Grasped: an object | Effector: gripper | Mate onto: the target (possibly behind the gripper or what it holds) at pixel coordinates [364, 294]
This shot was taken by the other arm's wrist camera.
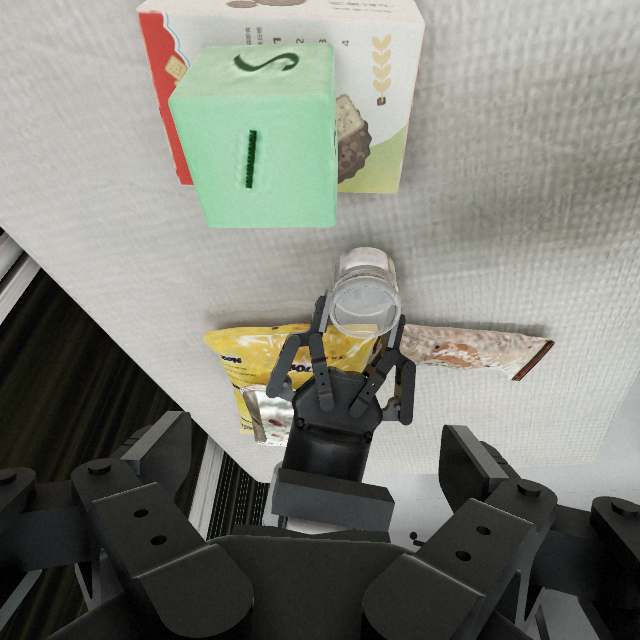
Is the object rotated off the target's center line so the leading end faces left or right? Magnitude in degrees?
Left, 1°
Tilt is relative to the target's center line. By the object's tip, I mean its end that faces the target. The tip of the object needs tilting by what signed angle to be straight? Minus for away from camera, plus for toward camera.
+11°
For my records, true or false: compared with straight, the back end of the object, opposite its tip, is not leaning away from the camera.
True
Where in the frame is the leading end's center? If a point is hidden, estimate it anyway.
(364, 306)
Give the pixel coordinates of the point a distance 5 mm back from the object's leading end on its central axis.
(364, 309)
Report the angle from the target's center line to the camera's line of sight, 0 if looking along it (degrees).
45°
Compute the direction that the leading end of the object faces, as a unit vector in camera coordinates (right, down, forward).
[0.05, -0.61, 0.79]
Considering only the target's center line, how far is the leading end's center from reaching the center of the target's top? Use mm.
14 mm
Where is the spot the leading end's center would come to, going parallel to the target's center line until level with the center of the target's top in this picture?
(364, 294)
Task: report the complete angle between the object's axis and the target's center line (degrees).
11°
